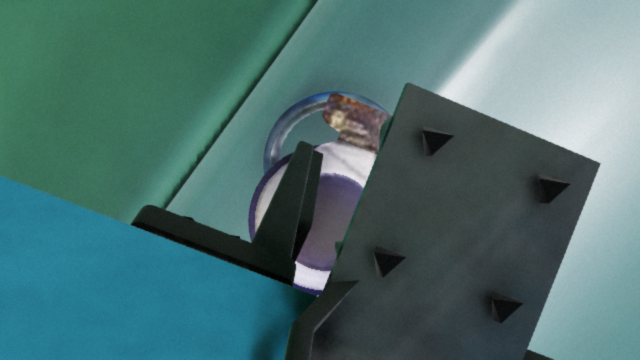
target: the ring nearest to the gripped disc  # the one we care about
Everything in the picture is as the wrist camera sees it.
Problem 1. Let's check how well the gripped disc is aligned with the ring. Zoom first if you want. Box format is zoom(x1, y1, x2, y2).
zoom(170, 0, 530, 360)
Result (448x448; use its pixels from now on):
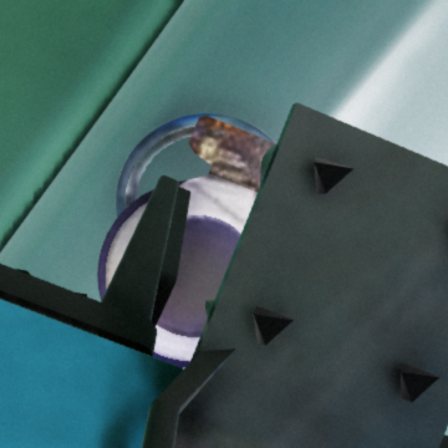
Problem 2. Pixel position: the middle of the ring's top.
(206, 206)
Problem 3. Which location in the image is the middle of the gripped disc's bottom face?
(206, 246)
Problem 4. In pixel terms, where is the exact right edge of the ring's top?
(298, 198)
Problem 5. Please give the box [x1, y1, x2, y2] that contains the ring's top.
[116, 117, 295, 288]
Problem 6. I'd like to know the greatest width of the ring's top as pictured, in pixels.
180 px
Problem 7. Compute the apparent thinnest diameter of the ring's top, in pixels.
171 px
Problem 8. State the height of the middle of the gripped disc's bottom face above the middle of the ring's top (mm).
39.4 mm
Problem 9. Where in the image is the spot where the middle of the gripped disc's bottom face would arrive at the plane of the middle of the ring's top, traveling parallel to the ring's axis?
(202, 192)
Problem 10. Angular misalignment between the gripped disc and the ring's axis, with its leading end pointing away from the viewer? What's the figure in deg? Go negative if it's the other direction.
7
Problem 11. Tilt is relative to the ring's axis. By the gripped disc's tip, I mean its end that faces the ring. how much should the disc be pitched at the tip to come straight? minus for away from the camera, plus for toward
+7°
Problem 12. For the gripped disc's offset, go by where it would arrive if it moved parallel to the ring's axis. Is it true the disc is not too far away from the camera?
Yes
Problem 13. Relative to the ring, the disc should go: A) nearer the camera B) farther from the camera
B
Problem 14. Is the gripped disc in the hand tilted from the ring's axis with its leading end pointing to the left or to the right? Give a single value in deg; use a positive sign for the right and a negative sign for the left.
-1
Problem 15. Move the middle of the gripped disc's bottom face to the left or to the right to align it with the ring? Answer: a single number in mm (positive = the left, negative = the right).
-0.9
